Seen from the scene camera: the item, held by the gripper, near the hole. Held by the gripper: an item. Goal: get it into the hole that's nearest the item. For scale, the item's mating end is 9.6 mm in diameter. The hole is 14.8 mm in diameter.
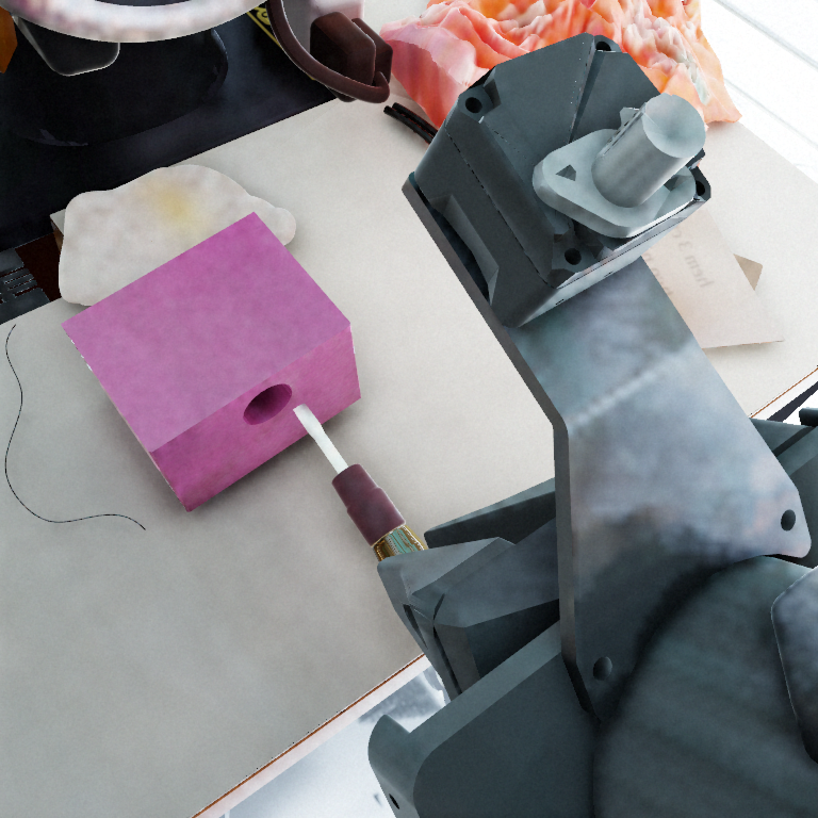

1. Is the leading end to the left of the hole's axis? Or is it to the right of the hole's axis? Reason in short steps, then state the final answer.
Leading end at x=298, y=406, hole at x=267, y=404
Gap along the axis ≈ 2.2 mm
Pushed straight in, it lands at x=294, y=400
Its miss has a component of 23.2 px to the right
Scale that way ≈ 3.83 px/mm
Offset = 23.2 / 3.83 = 6.1 mm
So: Right

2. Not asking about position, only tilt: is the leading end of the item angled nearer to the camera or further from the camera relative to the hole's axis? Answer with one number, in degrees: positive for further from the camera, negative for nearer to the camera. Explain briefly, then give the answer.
Leading end at x=298, y=406
30 mm back along its center line: x=362, y=497
If it were straight, that would be at x=364, y=489
The difference has a component of 6.7 px further from the camera
At about 1.36 px/mm, that's 6.7 / 1.36 = 4.9 mm
Its back end leans asin(4.9 / 30) = 9° that way, so its leading end points nearer to the camera
So: -9

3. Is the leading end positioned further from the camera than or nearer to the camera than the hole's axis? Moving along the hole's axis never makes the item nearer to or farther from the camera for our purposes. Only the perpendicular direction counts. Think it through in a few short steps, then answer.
Leading end at x=298, y=406, hole at x=267, y=404
Gap along the axis ≈ 2.2 mm
Pushed straight in, it lands at x=294, y=400
Its miss has a component of 12.8 px further from the camera
Scale that way ≈ 1.78 px/mm
Offset = 12.8 / 1.78 = 7.2 mm
So: Further
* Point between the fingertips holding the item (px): x=413, y=568
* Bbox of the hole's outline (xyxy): [243, 383, 292, 424]
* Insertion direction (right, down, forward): [-0.60, -0.70, 0.38]
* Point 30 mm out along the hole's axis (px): x=334, y=489
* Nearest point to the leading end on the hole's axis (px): x=272, y=410
